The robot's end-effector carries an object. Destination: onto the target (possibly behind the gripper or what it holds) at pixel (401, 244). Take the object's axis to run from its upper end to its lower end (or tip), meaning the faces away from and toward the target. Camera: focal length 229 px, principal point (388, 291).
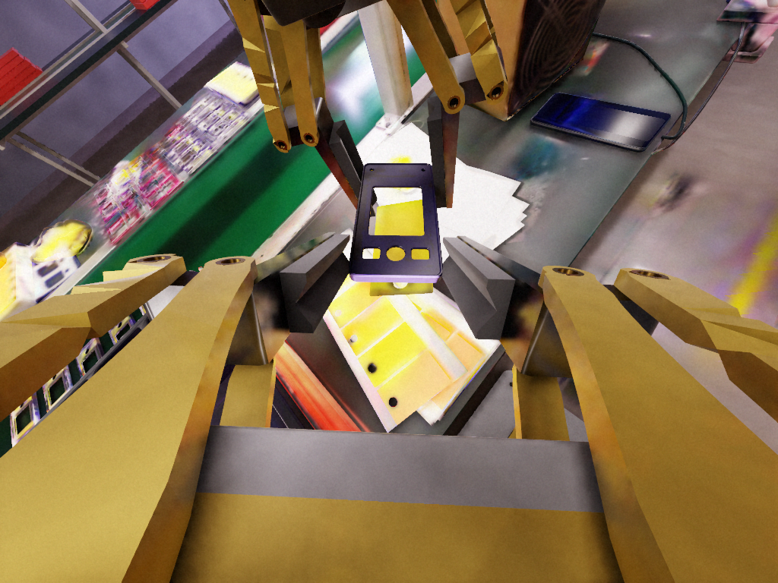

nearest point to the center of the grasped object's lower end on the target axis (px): (394, 226)
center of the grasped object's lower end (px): (396, 217)
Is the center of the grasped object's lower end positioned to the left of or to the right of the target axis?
right
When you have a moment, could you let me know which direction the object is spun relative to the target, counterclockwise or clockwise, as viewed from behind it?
Counterclockwise
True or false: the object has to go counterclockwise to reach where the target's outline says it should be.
False.
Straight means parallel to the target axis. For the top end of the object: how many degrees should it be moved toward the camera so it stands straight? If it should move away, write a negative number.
+3°
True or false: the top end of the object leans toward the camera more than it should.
False
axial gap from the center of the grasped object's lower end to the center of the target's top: 21 mm
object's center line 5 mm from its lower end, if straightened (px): (394, 212)
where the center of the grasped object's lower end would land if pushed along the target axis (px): (403, 235)
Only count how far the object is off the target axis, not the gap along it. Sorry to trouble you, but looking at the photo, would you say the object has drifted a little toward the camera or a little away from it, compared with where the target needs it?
away
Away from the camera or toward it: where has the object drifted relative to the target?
Away from it
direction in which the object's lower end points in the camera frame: [0.01, 0.49, 0.87]
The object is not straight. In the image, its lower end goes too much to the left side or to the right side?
left
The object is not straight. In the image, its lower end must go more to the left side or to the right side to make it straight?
right
